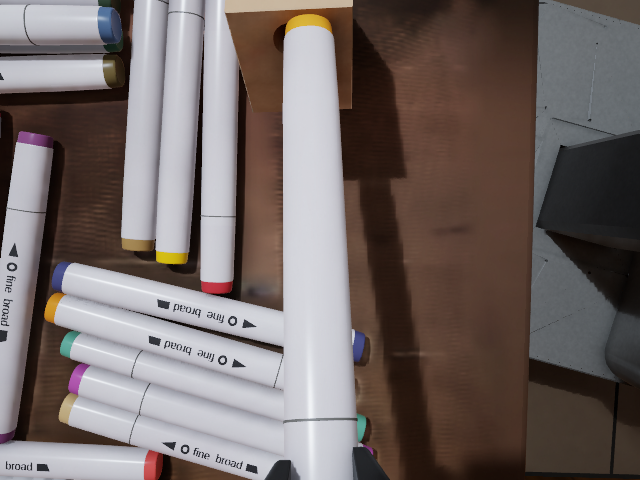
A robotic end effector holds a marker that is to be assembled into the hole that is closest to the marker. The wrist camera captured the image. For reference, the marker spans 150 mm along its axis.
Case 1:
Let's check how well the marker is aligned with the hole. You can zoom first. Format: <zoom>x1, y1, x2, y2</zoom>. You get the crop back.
<zoom>200, 0, 450, 250</zoom>
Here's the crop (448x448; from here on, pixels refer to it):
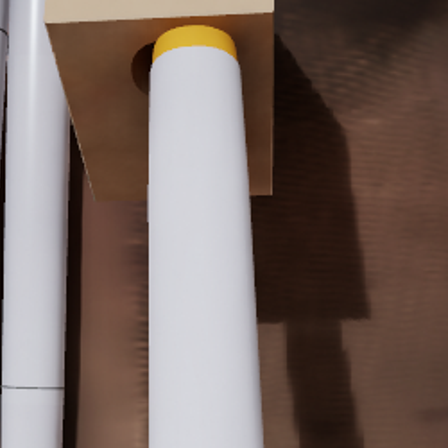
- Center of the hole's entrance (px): [178, 71]
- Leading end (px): [194, 51]
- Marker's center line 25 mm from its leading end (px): [197, 169]
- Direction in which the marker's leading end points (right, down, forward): [-0.03, -0.92, 0.39]
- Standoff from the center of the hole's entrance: 0.7 mm
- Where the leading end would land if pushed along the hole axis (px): [194, 48]
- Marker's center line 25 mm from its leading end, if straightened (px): [194, 168]
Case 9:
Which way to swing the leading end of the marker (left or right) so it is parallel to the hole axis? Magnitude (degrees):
1° right
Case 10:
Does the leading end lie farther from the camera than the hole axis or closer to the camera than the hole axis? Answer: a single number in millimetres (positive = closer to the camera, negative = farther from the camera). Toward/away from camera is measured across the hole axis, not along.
+5.4
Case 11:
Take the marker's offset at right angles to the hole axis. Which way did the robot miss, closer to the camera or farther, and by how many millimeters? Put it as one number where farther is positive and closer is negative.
-5.4 mm
